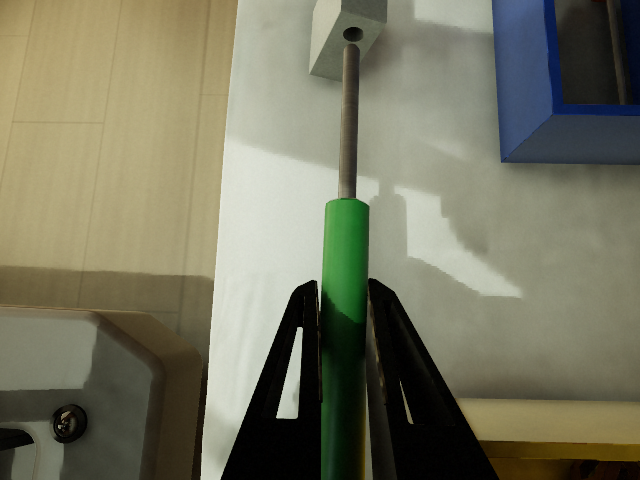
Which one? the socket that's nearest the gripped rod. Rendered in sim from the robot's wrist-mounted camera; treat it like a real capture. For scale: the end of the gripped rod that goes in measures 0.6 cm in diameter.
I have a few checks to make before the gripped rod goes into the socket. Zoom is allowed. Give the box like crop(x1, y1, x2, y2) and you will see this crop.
crop(260, 0, 420, 160)
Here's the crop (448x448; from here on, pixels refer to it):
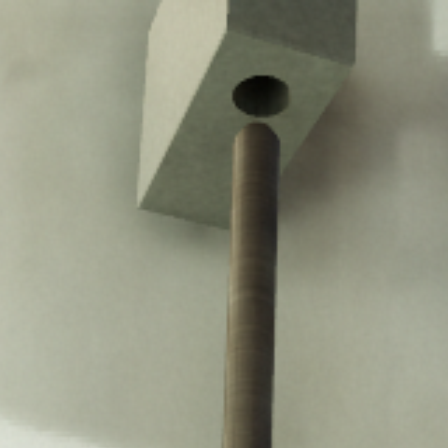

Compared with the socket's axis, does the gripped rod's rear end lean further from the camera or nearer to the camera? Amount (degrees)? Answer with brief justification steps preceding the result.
Leading end at (257, 130)
30 mm back along its center line: (250, 338)
If it were straight, that would be at (246, 344)
The difference has a component of 6.0 px nearer to the camera
At about 3.89 px/mm, that's 6.0 / 3.89 = 1.5 mm
Its rear end leans asin(1.5 / 30) = 3° that way, so its leading end points further from the camera
=> 3 degrees nearer

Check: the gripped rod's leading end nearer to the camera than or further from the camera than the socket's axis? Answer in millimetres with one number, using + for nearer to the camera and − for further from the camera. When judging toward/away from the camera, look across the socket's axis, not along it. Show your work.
Leading end at (257, 130), socket at (262, 96)
Gap along the axis ≈ 9.3 mm
Pushed straight in, it lands at (260, 67)
Its miss has a component of 29.0 px nearer to the camera
Scale that way ≈ 5.31 px/mm
Offset = 29.0 / 5.31 = 5.5 mm
=> 5.5

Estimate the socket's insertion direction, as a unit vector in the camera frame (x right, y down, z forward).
[0.06, -0.98, 0.19]

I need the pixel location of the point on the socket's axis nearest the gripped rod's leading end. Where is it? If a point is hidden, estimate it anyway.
(259, 158)

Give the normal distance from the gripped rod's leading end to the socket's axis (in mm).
5.5
